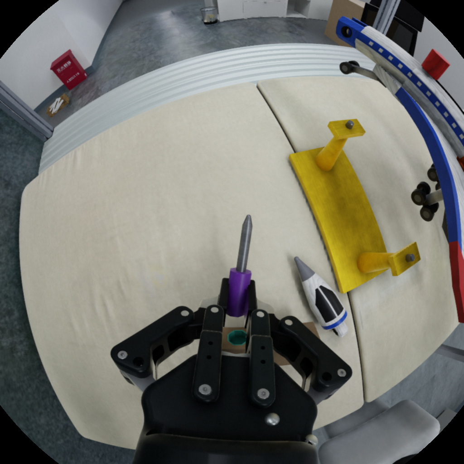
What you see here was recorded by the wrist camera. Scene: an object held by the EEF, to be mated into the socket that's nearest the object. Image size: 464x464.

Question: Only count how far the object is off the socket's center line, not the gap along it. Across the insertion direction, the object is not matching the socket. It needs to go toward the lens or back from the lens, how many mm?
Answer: Back from the lens, 2.4 mm.
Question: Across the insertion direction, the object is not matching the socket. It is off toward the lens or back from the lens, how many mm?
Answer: Toward the lens, 2.4 mm.
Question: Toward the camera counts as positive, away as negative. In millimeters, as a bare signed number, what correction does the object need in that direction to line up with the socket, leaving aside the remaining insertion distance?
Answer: -2.4
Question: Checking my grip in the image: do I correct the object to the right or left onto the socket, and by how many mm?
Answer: Right, 2.0 mm
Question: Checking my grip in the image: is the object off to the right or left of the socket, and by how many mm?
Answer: Left, 2.0 mm
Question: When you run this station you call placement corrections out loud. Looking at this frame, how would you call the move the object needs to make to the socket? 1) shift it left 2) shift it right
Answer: 2
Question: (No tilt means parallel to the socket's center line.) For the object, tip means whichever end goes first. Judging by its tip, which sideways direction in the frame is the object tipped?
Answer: Left
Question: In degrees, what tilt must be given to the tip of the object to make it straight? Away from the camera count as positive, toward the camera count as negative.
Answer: +14°
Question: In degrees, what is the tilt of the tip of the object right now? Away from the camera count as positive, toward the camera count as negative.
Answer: -14°
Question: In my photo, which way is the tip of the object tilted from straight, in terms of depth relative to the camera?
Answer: Toward the camera
